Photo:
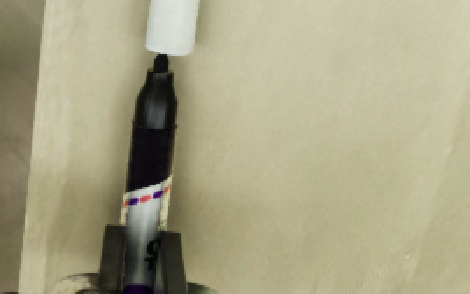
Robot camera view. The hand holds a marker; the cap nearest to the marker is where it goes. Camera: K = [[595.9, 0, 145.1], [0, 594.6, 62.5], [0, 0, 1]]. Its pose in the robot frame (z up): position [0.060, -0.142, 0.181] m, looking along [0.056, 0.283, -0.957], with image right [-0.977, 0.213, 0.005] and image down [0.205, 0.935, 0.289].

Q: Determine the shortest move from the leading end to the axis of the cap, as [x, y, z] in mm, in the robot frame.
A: [-1.5, 0.5, 1.7]
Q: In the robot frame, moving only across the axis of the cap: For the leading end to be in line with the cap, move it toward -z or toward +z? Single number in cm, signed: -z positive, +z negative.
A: -0.17
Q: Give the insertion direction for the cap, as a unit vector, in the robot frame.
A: [-0.32, -0.95, 0.00]
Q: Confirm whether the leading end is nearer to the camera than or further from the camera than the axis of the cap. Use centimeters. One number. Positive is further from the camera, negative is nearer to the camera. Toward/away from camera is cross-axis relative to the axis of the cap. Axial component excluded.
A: 0.15
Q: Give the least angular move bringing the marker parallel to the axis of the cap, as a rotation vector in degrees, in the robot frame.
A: [-4, 1, 0]
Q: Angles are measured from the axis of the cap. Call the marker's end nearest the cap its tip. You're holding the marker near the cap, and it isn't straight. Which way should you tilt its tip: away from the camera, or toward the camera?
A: toward
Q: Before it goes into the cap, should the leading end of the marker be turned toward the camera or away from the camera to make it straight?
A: toward
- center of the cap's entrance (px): (168, 48)
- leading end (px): (162, 50)
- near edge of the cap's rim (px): (168, 54)
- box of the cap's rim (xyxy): [145, 42, 192, 55]
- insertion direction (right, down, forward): [0.11, -0.95, -0.28]
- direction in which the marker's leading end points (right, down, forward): [0.10, -0.97, -0.22]
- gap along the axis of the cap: 0.14 cm
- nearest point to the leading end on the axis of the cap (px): (168, 52)
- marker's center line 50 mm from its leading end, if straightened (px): (144, 196)
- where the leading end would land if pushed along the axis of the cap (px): (163, 46)
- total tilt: 3.9°
